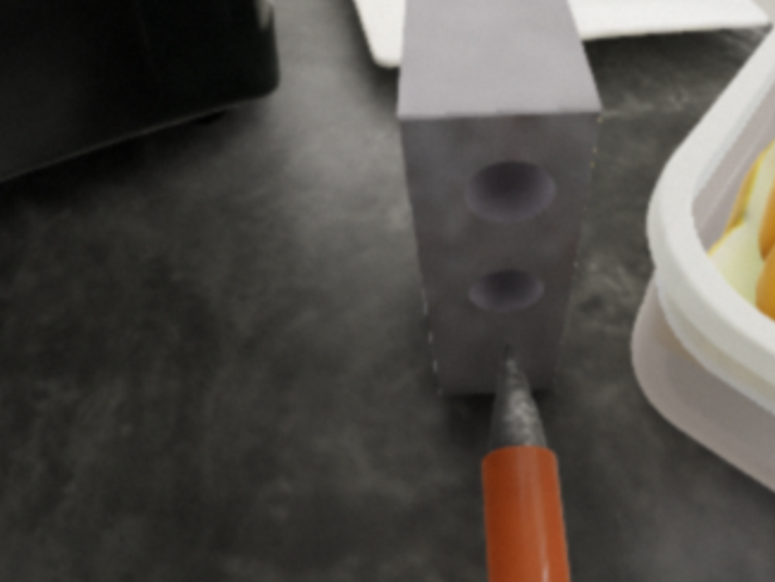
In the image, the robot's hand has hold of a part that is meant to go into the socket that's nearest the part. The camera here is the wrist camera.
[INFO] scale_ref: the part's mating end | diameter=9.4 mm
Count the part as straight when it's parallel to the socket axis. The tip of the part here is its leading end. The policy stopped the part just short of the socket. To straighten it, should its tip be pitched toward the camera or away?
Its tip should be pitched toward the camera.
